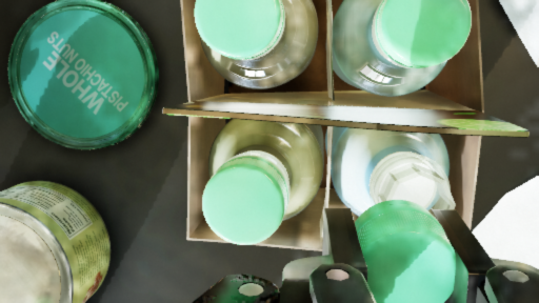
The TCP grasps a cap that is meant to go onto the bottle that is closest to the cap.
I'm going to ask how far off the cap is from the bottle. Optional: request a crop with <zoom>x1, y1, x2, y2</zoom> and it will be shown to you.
<zoom>260, 63, 500, 303</zoom>
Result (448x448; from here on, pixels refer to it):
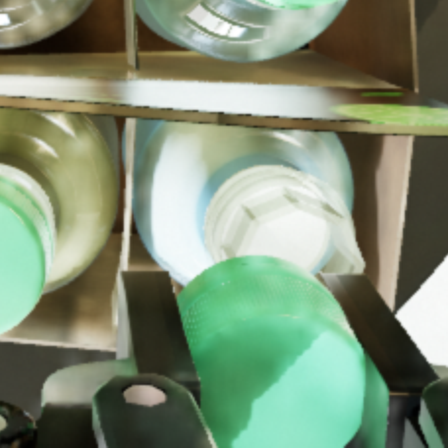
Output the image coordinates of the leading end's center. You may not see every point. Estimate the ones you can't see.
[250, 333]
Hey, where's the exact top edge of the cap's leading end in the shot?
[256, 253]
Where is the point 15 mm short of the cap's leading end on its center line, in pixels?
[271, 384]
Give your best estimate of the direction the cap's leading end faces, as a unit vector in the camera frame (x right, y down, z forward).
[0.02, -0.31, 0.95]
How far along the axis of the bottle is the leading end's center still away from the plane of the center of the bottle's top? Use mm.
16.0 mm
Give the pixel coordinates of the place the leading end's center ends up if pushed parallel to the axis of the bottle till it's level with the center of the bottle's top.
[236, 304]
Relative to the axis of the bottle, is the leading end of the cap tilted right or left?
left
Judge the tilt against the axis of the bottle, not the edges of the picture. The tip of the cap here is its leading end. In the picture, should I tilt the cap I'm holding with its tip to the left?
No
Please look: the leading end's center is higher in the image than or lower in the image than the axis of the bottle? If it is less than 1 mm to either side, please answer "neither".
lower
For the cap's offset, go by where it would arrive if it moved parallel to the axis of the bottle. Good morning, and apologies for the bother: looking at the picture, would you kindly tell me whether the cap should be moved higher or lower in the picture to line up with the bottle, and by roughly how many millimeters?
Higher, by 6.6 mm
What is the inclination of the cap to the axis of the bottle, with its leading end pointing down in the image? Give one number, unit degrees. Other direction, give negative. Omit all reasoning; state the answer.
-10
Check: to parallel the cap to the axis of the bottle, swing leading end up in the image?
no
